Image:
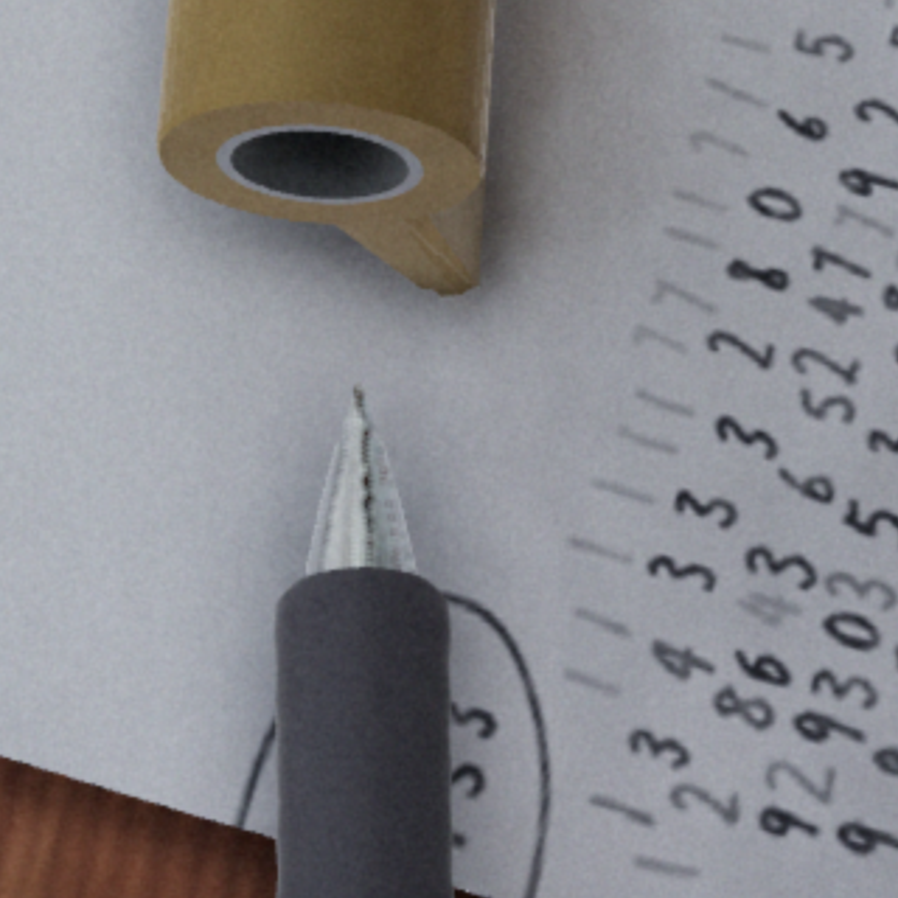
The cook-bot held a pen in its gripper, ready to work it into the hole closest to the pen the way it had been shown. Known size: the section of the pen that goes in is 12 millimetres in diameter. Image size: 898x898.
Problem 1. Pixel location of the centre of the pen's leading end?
x=359, y=383

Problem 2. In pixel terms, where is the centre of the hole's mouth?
x=319, y=165

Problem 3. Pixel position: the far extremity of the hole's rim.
x=317, y=198

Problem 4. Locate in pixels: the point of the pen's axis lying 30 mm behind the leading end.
x=363, y=791

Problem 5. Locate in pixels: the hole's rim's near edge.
x=321, y=131

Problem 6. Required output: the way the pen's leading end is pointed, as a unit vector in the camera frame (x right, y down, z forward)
[-0.01, -0.92, 0.40]

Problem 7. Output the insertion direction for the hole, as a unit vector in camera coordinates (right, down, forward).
[0.07, -0.96, 0.27]

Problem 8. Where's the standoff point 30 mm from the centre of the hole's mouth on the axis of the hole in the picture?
x=288, y=572

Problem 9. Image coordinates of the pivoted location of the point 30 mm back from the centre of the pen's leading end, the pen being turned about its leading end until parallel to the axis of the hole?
x=328, y=807

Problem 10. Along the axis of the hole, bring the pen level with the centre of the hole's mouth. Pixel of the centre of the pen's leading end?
x=374, y=168

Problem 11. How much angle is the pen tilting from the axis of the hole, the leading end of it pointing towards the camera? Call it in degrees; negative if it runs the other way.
-8.3

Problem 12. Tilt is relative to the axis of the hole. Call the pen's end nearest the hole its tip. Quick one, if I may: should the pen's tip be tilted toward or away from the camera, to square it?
Toward

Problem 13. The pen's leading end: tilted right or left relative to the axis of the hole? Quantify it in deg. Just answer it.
Left, 4.1°

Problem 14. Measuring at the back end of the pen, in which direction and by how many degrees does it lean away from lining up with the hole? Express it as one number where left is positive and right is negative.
-4.1°

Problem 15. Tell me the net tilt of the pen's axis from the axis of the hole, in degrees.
9.3°
